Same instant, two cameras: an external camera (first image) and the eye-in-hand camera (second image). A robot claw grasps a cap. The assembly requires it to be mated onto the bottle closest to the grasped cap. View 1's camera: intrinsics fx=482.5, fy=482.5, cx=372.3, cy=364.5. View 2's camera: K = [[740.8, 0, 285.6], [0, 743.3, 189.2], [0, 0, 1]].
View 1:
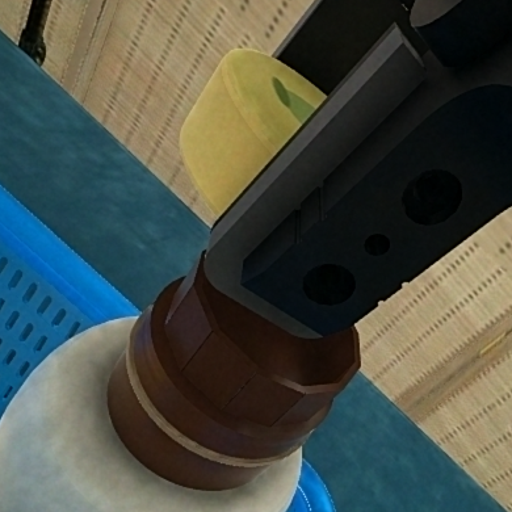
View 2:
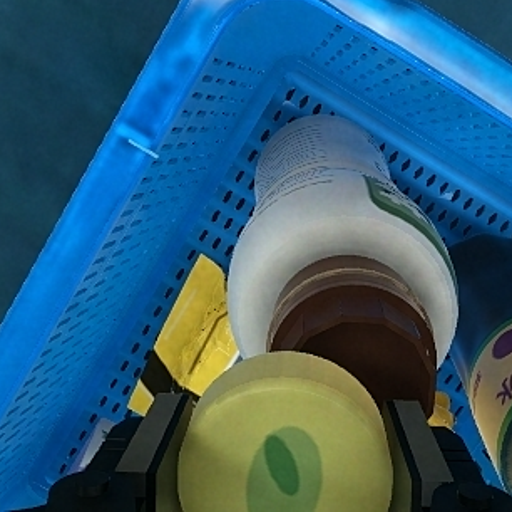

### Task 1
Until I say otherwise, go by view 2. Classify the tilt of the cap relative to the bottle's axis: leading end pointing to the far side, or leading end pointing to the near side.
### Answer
far side
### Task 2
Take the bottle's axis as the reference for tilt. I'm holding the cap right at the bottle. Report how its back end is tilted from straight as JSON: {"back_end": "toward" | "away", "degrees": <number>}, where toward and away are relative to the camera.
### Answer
{"back_end": "toward", "degrees": 4}
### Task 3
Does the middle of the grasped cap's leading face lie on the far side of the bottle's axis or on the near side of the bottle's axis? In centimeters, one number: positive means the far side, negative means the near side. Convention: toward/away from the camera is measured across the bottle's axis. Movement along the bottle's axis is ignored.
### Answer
+0.56
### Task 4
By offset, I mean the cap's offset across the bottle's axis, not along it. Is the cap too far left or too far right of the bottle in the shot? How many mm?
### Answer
Left, 15.4 mm
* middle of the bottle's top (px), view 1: (287, 312)
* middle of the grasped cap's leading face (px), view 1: (282, 208)
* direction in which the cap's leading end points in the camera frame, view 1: [-0.67, 0.54, 0.50]
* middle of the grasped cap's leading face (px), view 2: (286, 442)
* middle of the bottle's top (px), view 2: (357, 389)
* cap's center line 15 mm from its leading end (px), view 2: (284, 483)
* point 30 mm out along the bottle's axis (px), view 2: (372, 473)
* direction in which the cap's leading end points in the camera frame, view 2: [0.03, -0.16, 0.99]
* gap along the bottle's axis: 0.94 cm
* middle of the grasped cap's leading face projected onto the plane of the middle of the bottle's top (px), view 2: (287, 418)
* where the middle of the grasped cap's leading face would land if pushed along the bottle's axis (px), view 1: (256, 244)
